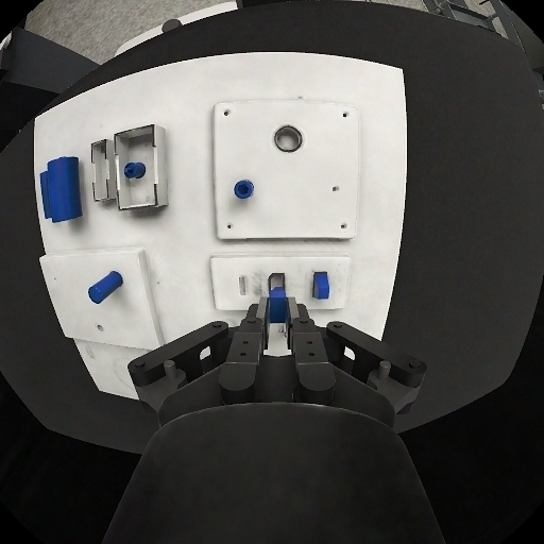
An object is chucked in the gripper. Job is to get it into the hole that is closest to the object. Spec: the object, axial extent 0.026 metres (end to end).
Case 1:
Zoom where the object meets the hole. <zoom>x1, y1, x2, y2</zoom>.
<zoom>210, 240, 320, 350</zoom>
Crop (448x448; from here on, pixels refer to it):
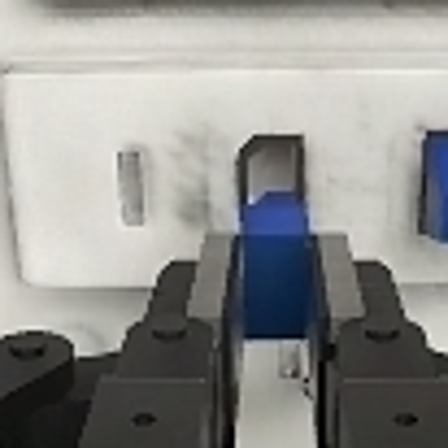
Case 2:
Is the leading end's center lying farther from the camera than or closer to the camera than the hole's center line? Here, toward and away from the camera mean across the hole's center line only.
Farther
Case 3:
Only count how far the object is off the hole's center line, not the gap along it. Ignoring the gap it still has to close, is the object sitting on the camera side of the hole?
No
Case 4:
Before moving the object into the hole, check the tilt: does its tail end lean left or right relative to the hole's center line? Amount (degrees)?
Right, 1°
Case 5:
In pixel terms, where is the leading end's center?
x=272, y=232
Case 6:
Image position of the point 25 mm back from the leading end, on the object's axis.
x=276, y=288
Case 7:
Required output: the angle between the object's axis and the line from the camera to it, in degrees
23°
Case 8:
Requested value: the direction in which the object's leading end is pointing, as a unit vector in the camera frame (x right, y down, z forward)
[-0.01, -0.30, 0.95]
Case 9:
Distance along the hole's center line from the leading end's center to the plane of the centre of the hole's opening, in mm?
9.9 mm
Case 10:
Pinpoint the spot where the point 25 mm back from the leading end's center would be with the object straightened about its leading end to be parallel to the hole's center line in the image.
x=274, y=296
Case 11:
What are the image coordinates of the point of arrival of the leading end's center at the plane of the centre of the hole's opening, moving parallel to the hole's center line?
x=271, y=210
